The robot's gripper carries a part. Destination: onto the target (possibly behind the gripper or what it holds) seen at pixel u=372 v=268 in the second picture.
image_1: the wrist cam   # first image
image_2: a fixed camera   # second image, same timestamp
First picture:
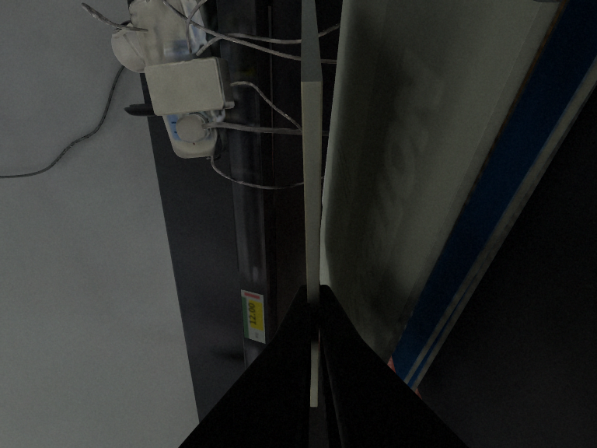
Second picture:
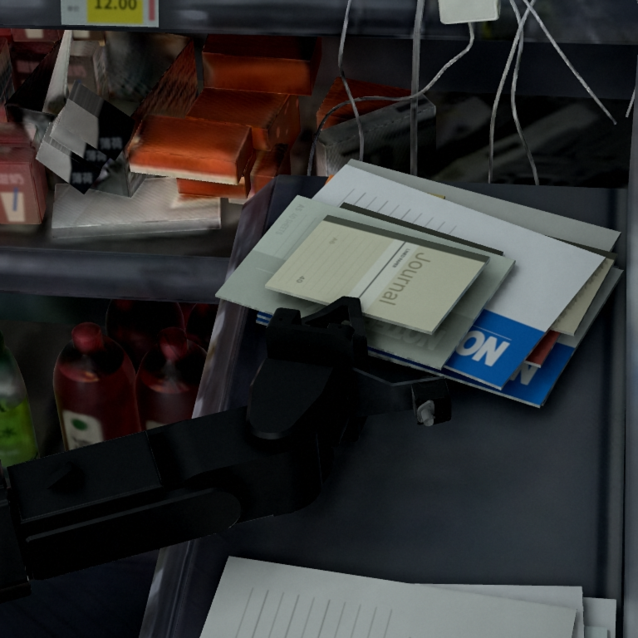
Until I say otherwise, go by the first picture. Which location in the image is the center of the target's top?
(338, 212)
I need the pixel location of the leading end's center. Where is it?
(315, 214)
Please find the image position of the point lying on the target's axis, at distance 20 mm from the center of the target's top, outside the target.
(298, 212)
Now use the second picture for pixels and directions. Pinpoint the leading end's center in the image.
(378, 274)
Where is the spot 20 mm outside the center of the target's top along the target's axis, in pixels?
(371, 248)
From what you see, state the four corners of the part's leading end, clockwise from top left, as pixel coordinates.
(328, 217), (490, 260), (431, 335), (265, 288)
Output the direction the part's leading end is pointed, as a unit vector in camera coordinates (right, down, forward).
[0.08, 0.78, 0.62]
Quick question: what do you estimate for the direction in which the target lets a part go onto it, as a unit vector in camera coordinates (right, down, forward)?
[0.05, 0.74, 0.67]
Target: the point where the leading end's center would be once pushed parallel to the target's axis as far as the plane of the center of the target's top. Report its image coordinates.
(378, 287)
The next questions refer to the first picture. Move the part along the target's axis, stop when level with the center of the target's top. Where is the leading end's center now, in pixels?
(347, 214)
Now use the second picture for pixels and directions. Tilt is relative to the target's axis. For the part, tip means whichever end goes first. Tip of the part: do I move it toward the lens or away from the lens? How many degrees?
Away from the lens, 4°
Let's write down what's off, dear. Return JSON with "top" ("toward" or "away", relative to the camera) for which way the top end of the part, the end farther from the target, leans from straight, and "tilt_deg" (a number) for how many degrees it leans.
{"top": "away", "tilt_deg": 4}
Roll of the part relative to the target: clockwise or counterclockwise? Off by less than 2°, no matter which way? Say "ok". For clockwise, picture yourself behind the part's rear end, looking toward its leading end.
ok
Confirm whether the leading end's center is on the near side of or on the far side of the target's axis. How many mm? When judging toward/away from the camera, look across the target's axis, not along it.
near side, 23.7 mm
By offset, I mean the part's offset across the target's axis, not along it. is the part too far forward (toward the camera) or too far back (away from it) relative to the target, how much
too far forward, 23.7 mm
